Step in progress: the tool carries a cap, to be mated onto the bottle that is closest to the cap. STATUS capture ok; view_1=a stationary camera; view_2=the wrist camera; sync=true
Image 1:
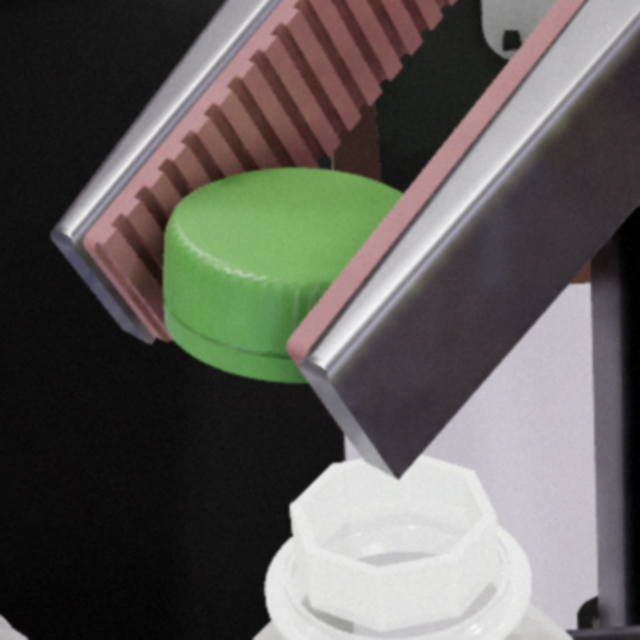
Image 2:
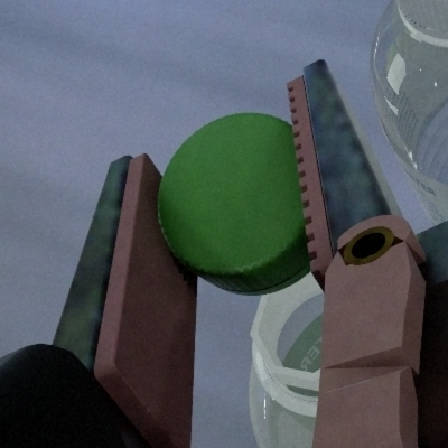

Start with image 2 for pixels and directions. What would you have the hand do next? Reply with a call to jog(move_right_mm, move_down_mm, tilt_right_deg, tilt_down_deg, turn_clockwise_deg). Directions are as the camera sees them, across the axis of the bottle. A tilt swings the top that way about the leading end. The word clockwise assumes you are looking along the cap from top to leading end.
jog(-1.5, 8.7, 0, -7, 0)
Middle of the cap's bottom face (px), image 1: (298, 315)
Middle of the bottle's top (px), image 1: (391, 510)
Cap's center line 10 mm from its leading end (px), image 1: (300, 233)
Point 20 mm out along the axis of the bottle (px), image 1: (380, 365)
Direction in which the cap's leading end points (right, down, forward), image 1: [-0.01, 0.90, 0.44]
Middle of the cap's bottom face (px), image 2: (260, 213)
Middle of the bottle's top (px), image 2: (307, 320)
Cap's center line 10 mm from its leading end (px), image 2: (237, 193)
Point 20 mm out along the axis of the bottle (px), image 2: (270, 281)
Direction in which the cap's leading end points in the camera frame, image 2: [0.34, 0.36, 0.87]
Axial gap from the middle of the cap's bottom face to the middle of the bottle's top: 29 mm
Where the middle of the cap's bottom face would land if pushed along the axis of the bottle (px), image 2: (314, 277)
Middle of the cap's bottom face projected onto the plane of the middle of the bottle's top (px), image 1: (319, 530)
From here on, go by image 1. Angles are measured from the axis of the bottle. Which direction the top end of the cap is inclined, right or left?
It is inclined to the right.
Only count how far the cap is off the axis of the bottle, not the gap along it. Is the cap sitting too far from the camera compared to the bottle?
No
